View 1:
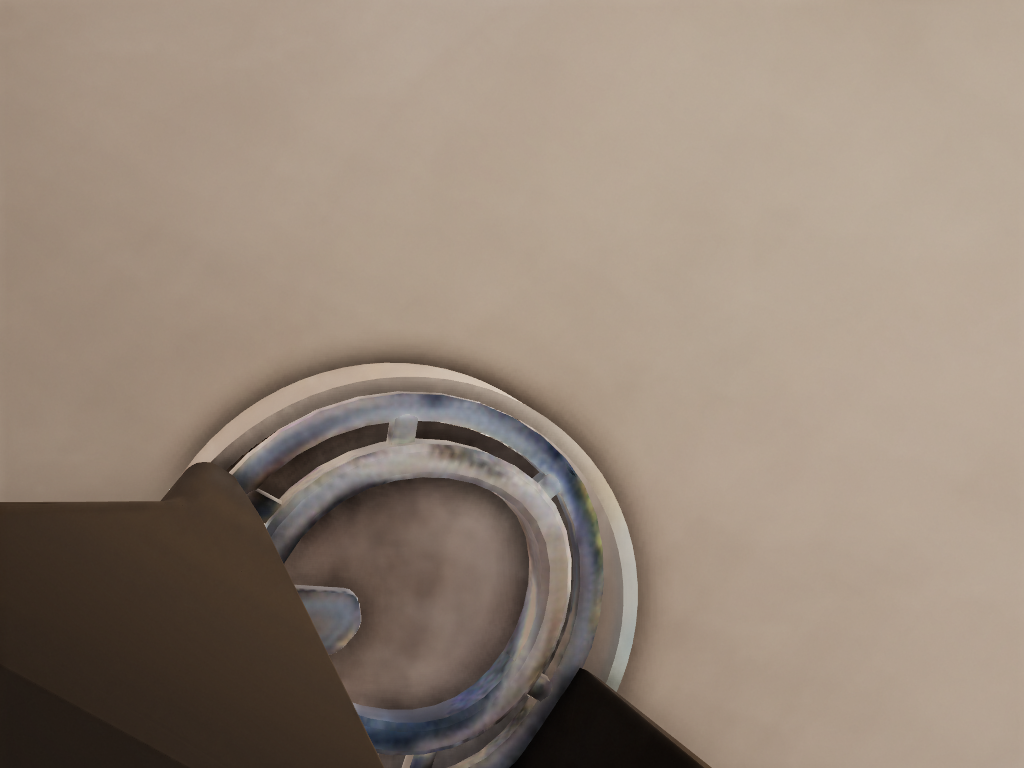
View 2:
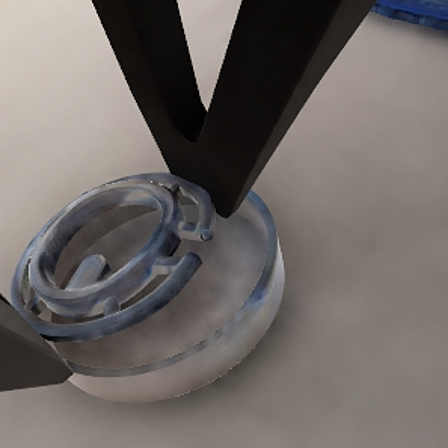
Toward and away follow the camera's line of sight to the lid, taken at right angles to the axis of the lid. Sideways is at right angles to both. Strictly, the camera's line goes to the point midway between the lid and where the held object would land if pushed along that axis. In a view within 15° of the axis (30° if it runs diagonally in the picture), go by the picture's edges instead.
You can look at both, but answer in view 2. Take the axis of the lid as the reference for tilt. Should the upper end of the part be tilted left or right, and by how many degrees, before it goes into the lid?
Right, 2 degrees
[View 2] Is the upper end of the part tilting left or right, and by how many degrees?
Left, 2 degrees
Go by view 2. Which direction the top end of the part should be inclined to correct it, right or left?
It should be inclined to the right.
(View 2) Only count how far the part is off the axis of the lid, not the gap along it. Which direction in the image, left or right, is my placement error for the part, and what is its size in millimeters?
Left, 3.4 mm
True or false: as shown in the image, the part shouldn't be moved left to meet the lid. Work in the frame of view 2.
True
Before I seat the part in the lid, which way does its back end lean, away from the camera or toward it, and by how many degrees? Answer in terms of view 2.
Away from the camera, by 6 degrees.
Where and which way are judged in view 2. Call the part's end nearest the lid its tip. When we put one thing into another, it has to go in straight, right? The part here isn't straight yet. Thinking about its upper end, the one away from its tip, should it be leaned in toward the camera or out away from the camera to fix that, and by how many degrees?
In toward the camera, 6 degrees.
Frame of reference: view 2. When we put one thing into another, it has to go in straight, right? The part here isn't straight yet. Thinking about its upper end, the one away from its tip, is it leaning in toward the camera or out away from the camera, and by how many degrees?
Out away from the camera, 6 degrees.
